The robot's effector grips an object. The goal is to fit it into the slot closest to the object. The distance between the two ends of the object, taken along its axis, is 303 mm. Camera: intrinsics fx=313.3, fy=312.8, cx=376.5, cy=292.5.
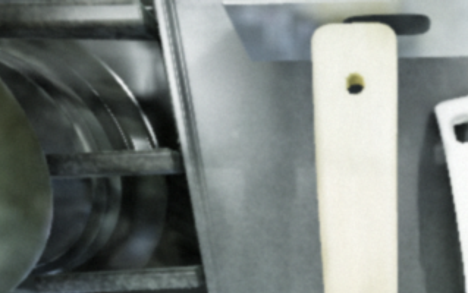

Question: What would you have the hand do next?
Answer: Tilt the object's rear end 6° toward the viewer, pivoting on its leading end. Shift the object 10.2 mm to the right and 1.2 mm away from the viewer. Then push it straight in.

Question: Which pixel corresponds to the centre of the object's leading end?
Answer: (353, 29)

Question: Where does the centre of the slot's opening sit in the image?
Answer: (386, 25)

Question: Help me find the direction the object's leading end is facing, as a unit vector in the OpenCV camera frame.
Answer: [-0.03, -1.00, -0.06]

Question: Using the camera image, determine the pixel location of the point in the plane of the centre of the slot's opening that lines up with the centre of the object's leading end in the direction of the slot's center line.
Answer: (353, 23)
